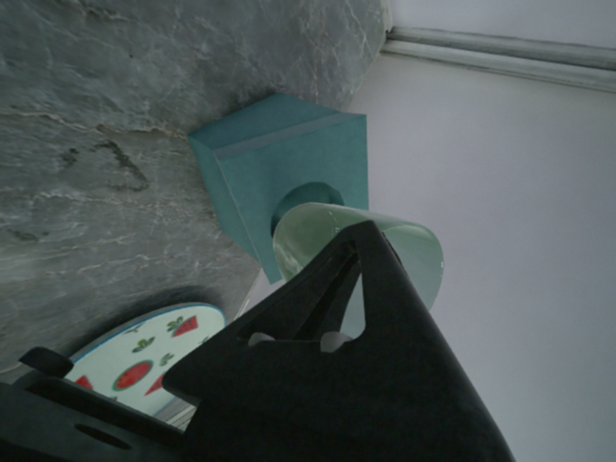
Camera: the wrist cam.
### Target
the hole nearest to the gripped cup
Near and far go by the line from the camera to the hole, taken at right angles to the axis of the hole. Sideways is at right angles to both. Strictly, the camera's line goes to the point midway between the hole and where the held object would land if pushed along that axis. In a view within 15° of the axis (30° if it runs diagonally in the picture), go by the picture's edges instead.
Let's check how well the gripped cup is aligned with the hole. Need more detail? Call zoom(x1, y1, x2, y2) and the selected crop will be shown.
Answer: zoom(190, 170, 410, 390)
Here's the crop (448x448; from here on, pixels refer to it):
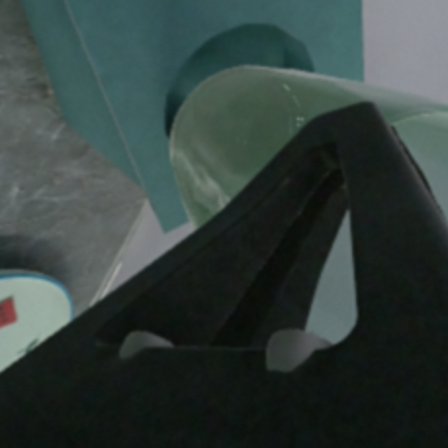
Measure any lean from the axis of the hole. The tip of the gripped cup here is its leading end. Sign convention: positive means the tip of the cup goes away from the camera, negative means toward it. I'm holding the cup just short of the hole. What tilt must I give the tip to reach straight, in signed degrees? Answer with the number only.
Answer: -7
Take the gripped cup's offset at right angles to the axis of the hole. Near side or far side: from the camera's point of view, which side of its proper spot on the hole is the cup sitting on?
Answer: Far side
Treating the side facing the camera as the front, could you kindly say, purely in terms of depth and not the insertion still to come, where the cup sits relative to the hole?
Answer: Behind it
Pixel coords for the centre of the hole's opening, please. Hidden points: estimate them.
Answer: (245, 105)
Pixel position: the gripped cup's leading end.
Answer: (238, 136)
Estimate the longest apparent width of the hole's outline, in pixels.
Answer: 169
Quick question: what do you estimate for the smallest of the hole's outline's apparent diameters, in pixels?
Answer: 132
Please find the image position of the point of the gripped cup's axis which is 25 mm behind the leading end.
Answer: (266, 160)
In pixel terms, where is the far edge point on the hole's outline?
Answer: (285, 149)
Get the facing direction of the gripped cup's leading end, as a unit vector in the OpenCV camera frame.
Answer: [-0.42, -0.33, 0.84]
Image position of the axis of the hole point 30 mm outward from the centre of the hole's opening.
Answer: (281, 140)
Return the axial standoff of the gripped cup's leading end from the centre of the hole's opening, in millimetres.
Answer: 7.0
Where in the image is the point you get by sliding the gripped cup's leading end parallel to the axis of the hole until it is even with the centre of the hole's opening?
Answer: (231, 128)
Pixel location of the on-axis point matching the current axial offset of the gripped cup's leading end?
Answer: (252, 113)
